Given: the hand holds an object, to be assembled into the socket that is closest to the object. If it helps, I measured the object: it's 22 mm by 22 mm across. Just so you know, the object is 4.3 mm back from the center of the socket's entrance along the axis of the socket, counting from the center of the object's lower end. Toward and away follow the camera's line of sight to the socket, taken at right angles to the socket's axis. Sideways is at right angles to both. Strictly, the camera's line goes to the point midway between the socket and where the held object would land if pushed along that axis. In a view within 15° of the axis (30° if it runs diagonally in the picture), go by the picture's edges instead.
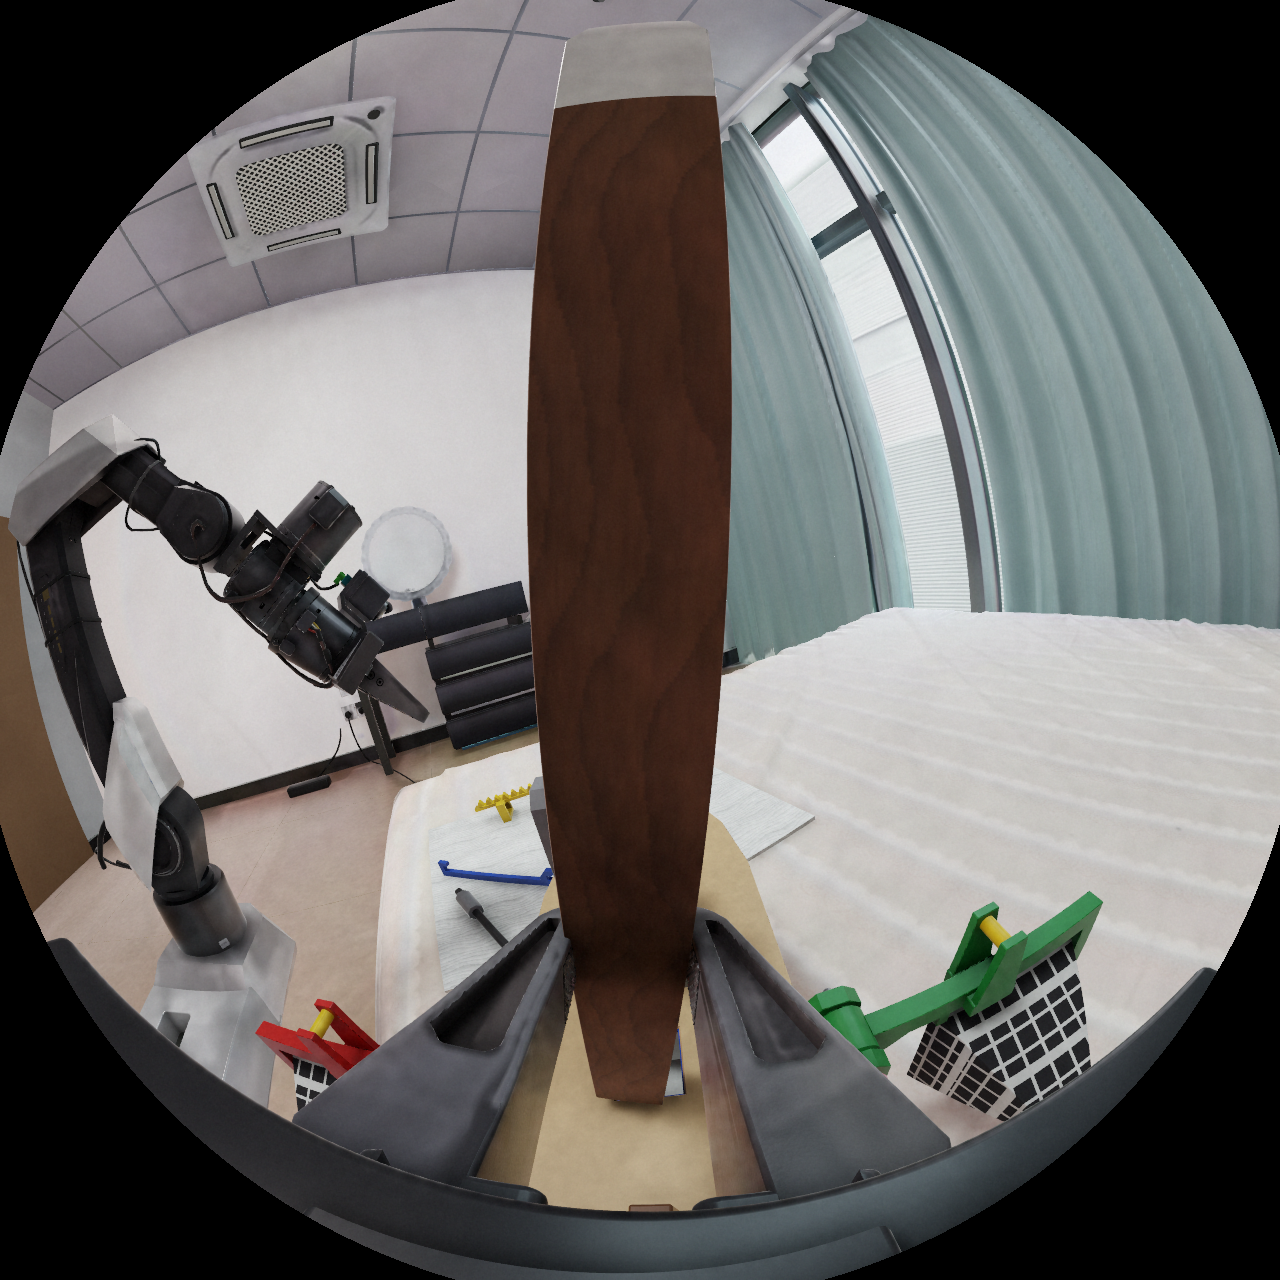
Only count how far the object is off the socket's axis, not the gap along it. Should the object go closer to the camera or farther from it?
Farther
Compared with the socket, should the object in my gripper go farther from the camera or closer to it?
It should go farther from the camera.
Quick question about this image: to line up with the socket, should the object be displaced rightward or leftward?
It should be displaced rightward.
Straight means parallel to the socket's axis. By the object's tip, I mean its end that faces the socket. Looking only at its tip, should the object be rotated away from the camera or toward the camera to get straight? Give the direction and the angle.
Toward the camera, 12°
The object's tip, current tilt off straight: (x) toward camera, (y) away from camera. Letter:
y
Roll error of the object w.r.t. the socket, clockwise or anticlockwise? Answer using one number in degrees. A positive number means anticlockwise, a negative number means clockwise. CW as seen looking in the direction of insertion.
-8
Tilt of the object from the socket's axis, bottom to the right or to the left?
left
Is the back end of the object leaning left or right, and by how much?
Right, 9°
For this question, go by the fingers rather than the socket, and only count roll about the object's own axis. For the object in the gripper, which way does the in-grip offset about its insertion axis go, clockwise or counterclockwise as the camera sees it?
clockwise
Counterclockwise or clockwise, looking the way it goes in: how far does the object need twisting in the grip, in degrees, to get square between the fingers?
counterclockwise, 7 degrees
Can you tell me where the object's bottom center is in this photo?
(633, 1076)
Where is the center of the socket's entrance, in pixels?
(648, 1063)
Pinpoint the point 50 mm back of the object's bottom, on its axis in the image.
(633, 1022)
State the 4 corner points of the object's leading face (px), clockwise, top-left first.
(607, 1047), (667, 1054), (661, 1105), (597, 1098)
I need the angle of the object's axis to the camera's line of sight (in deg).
19 deg
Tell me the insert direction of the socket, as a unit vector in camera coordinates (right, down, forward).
[0.21, 0.96, 0.16]
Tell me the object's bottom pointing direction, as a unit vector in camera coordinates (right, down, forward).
[-0.01, 0.96, 0.29]
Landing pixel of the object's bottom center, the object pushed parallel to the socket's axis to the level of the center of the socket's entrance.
(636, 1081)
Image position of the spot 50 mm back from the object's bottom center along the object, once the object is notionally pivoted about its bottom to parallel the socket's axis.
(593, 1006)
